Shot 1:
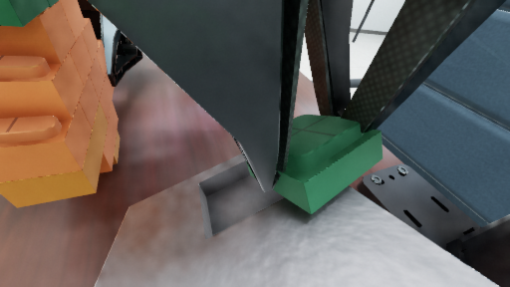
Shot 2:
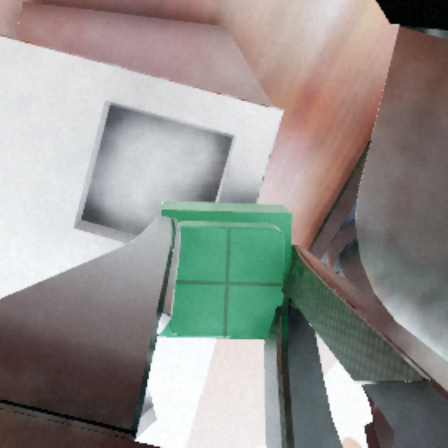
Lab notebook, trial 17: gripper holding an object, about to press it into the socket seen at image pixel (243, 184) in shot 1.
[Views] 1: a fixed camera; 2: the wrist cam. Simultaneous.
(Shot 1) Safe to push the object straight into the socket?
Not yet. Swing the object's rear end 3° left and 3° to the near side, pivoting on its leading end. Twist it 13° clockwise, as seen from its rear end. Move the object 25.1 mm left and 9.4 mm to the far side. Then guide it straight in.

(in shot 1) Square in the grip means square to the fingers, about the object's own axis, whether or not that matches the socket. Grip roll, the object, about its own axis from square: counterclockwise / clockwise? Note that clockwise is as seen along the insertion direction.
counterclockwise

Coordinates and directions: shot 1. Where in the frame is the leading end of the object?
x=310, y=167

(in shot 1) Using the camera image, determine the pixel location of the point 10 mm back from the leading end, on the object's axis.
x=304, y=141

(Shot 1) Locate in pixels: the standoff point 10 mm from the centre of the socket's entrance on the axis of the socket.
x=234, y=163

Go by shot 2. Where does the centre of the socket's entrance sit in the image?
x=153, y=182

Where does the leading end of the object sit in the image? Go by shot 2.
x=220, y=262

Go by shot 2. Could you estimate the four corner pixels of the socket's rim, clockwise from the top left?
x=105, y=100, x=236, y=135, x=200, y=264, x=72, y=228

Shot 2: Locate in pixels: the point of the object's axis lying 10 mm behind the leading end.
x=224, y=276

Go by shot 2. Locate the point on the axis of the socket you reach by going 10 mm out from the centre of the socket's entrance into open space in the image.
x=149, y=190

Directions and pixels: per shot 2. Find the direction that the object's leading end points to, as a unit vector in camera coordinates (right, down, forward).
[-0.01, -0.06, 1.00]

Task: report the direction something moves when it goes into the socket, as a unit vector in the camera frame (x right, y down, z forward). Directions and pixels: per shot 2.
[0.06, -0.08, 0.99]

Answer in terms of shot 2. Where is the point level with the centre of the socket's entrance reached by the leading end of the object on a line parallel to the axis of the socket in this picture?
x=220, y=257

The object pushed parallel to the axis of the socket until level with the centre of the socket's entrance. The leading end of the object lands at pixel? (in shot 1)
x=312, y=175

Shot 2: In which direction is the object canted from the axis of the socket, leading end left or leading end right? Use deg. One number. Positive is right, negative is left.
-4

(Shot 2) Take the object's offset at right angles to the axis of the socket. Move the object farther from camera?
No

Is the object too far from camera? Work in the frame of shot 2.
Yes
